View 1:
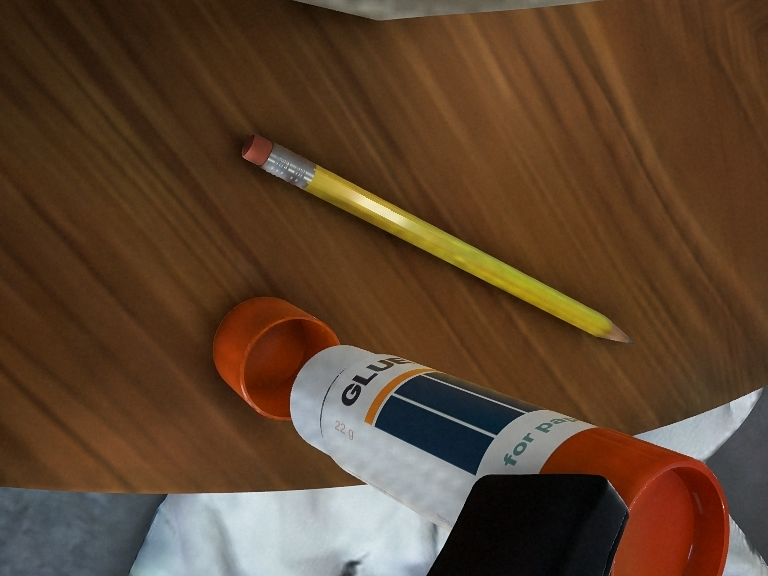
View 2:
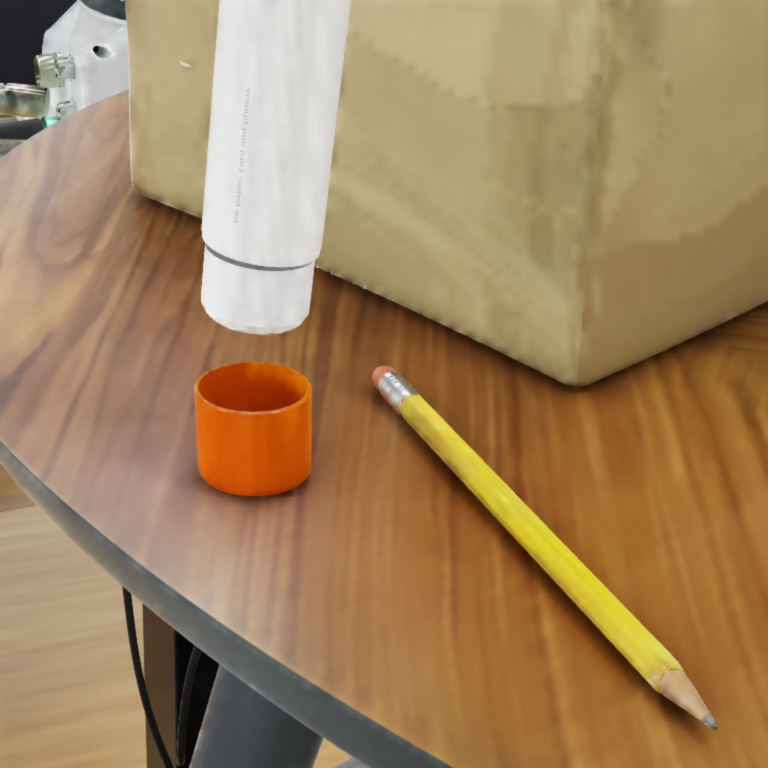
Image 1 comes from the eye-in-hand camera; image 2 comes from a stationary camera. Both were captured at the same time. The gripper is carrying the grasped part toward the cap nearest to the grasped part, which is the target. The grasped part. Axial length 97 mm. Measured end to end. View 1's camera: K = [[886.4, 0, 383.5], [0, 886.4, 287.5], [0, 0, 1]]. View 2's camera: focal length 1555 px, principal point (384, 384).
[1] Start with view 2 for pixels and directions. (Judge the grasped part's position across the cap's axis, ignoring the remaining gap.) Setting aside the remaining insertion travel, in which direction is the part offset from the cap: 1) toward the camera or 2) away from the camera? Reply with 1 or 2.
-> 1

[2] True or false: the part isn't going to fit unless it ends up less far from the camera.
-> False

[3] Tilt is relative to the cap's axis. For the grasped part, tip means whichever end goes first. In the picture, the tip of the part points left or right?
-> left
